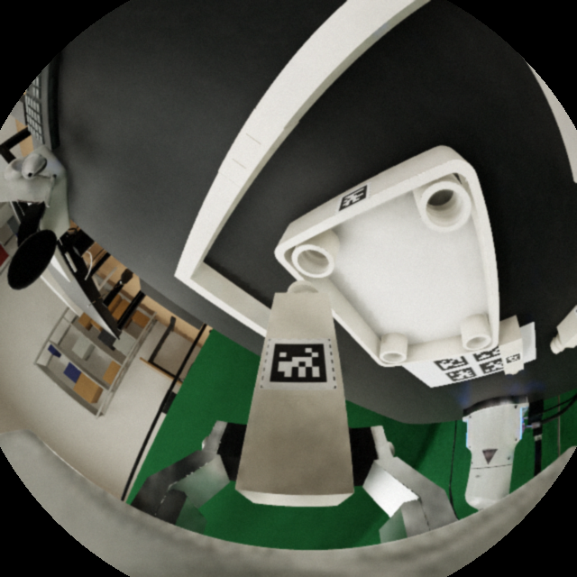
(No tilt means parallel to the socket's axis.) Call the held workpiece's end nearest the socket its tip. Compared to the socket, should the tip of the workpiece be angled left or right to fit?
Right.

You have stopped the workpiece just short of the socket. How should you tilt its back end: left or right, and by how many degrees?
Left, 9°

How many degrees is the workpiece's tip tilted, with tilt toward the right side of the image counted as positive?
-9°

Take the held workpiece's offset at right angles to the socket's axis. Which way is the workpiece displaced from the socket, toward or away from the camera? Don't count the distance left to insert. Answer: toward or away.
away

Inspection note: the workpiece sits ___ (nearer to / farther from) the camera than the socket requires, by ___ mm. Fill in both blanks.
Farther from, 5 mm

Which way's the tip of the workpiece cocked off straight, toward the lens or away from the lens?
Away

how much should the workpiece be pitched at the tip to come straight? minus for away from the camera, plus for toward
+24°
